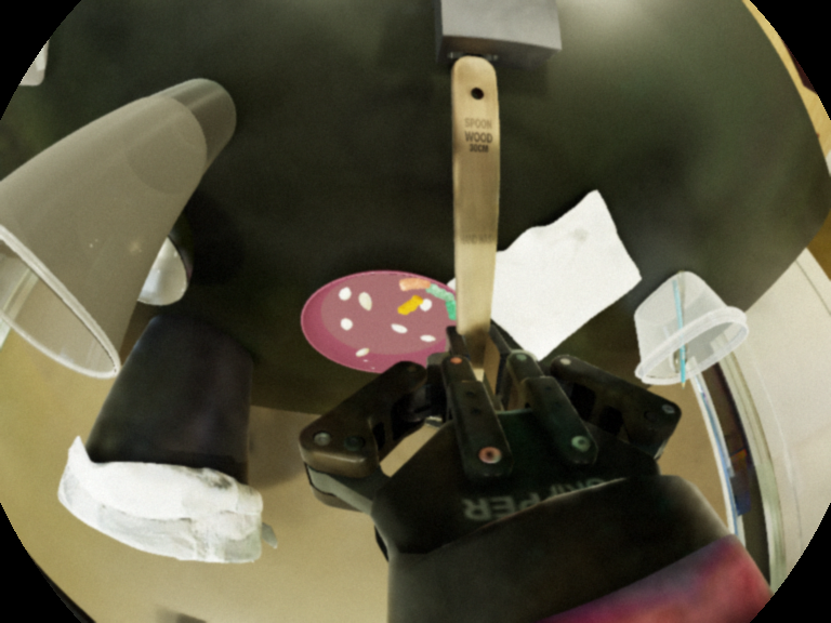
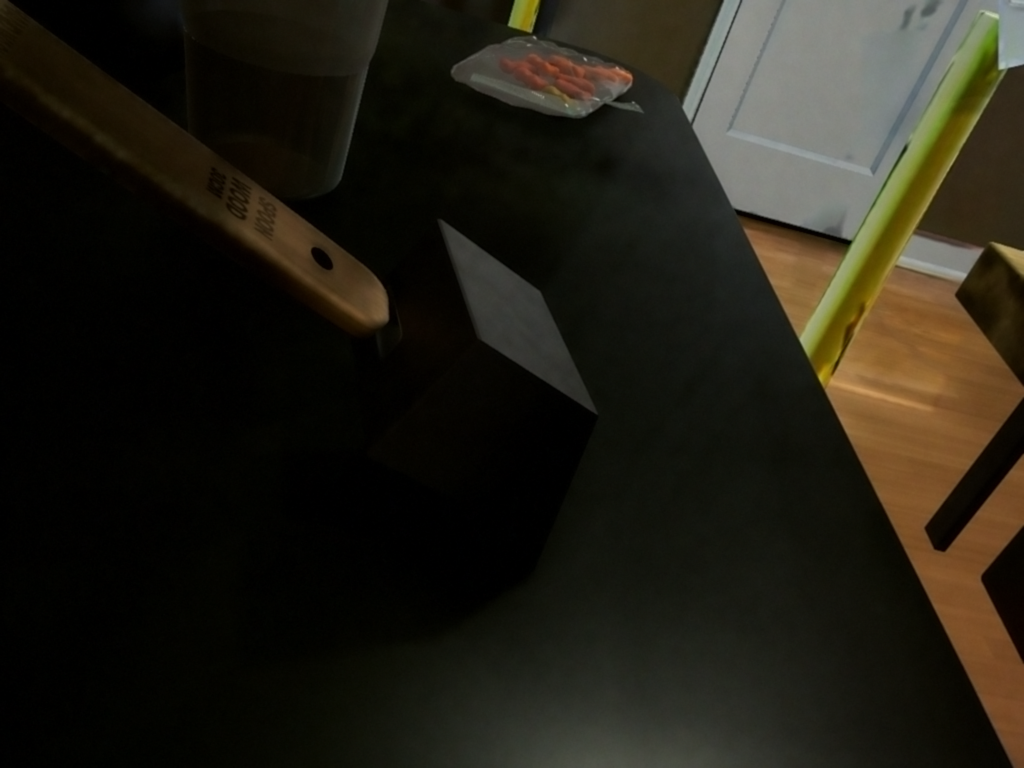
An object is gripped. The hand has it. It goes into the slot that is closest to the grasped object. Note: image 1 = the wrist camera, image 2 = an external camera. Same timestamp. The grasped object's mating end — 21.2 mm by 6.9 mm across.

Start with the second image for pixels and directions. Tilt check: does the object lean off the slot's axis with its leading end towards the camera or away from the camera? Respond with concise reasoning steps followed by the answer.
Leading end at (381, 318)
50 mm back along its center line: (194, 182)
If it were straight, that would be at (182, 196)
The difference has a component of 1.6 px towards the camera
At about 0.96 px/mm, that's 1.6 / 0.96 = 1.7 mm
Its back end leans asin(1.7 / 50) = 2° that way, so its leading end points away from the camera
So: away

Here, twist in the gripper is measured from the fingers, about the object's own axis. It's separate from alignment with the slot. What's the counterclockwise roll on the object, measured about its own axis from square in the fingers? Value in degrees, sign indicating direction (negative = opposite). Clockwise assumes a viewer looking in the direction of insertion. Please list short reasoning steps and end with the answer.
Across its leading end, its midline runs from (371, 326) to (391, 310)
Square in the fingers, that would run from (371, 327) to (391, 308)
So it's rolled about 8° clockwise
So: -8

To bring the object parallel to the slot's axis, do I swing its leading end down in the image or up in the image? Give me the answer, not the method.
up

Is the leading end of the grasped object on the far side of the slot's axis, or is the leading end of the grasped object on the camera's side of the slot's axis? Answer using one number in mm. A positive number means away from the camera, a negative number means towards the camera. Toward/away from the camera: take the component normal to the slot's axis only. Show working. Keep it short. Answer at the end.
The second image: leading end at (381, 318), slot at (385, 321)
The first image: leading end at (472, 58), slot at (473, 56)
Let g be the gap along the axis, d the offset away from the second image's camera, and s the offset downward in the second image
s ≈ -0.1 mm
In the second image it looks 1.1 mm out along the axis: 0.91 g + 0.41 d = 1.1
In the first image it looks -0.2 mm across the axis (right is positive): -0.97 d + 0.22 s = -0.2
Solving: g = 1.1 mm, d = 0.2 mm
So: 0.2

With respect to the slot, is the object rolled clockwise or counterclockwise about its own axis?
clockwise

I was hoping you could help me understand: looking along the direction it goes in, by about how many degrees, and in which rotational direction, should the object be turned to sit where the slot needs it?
8° counterclockwise

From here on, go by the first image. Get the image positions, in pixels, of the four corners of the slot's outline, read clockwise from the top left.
(450, 52), (497, 55), (493, 60), (448, 57)

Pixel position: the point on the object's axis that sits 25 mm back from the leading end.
(475, 104)

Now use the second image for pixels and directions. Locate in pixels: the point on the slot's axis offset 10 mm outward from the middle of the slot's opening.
(350, 299)

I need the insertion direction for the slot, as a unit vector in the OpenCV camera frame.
[0.71, 0.44, 0.56]

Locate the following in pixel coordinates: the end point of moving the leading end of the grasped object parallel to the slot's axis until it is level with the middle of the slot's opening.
(385, 320)

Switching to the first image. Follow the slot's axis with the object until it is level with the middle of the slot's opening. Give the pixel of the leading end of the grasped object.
(472, 56)

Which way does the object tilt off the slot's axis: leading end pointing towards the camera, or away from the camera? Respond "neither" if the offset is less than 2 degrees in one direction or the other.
away

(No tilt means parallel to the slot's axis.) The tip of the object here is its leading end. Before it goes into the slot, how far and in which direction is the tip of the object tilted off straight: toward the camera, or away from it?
4° away from the camera

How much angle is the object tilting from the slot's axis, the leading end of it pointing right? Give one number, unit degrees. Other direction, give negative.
-1

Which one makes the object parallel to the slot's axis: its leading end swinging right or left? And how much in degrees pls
1 degree right
